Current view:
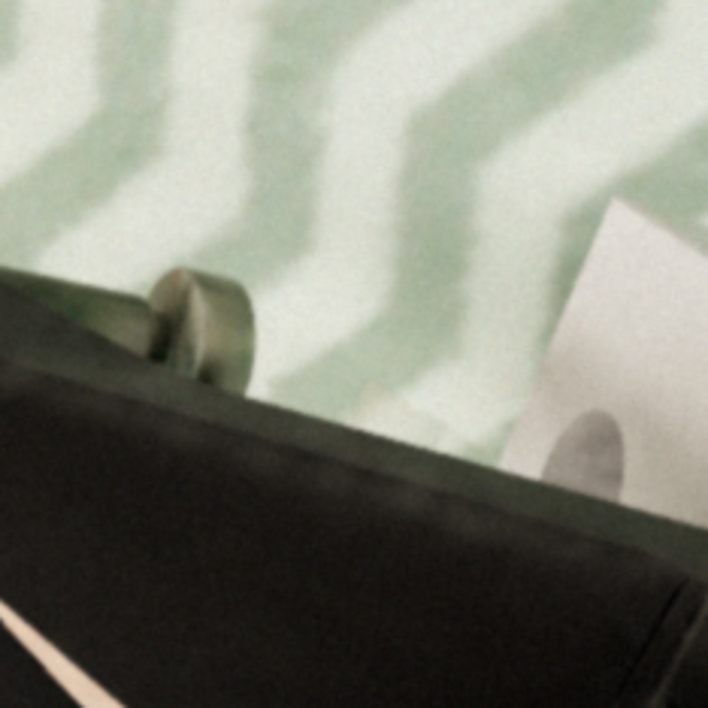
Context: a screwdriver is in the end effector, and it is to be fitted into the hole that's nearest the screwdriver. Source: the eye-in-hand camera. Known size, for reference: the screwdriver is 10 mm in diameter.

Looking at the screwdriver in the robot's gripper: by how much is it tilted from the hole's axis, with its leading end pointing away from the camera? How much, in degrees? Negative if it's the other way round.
+11
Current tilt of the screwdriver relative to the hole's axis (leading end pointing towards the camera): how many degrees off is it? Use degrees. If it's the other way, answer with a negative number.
-11
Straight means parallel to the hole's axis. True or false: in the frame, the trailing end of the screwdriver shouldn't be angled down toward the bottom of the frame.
True
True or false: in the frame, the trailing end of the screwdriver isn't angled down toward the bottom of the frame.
False
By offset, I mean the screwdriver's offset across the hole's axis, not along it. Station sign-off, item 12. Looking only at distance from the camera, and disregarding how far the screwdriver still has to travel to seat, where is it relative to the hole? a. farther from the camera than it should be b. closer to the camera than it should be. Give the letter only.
a
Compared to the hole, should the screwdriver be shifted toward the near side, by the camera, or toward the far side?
Toward the near side, 0.8 mm.
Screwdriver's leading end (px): [225, 362]
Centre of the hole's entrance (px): [575, 495]
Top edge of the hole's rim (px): [601, 409]
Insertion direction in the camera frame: [0.90, 0.29, 0.33]
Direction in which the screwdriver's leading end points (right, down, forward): [0.84, 0.18, 0.51]
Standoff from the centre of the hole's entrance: 0.0245 m
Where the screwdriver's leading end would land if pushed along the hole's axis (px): [577, 469]
